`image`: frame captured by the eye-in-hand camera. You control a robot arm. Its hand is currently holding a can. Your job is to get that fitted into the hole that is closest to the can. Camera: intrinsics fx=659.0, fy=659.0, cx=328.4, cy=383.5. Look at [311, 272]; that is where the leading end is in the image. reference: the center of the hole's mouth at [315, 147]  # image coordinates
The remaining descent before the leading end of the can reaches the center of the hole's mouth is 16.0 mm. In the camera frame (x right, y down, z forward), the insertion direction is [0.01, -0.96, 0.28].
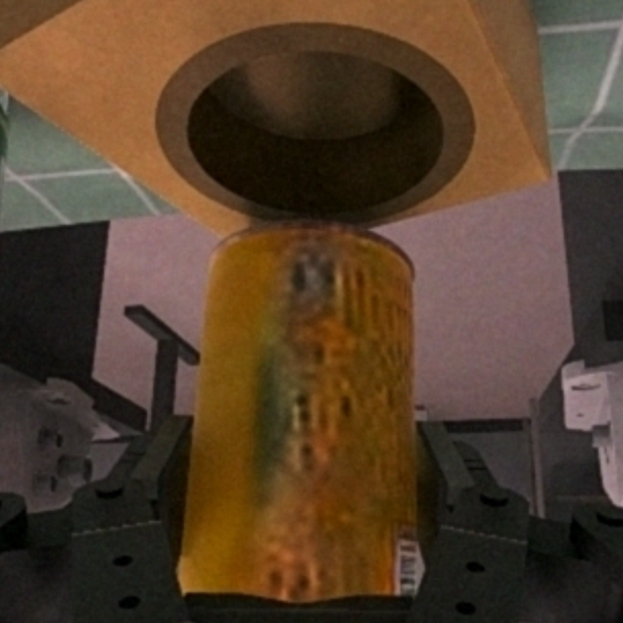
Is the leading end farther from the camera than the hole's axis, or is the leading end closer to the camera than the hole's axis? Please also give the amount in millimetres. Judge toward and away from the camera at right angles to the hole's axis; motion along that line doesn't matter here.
farther, 27.1 mm
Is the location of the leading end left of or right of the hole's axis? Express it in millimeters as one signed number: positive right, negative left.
-0.3
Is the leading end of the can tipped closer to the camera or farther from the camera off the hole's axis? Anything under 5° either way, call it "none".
none
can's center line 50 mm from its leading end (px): [303, 475]
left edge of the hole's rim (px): [188, 143]
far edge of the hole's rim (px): [314, 213]
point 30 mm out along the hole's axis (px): [313, 276]
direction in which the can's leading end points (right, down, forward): [0.03, -0.96, 0.29]
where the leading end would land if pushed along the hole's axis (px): [312, 214]
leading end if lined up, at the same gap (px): [314, 214]
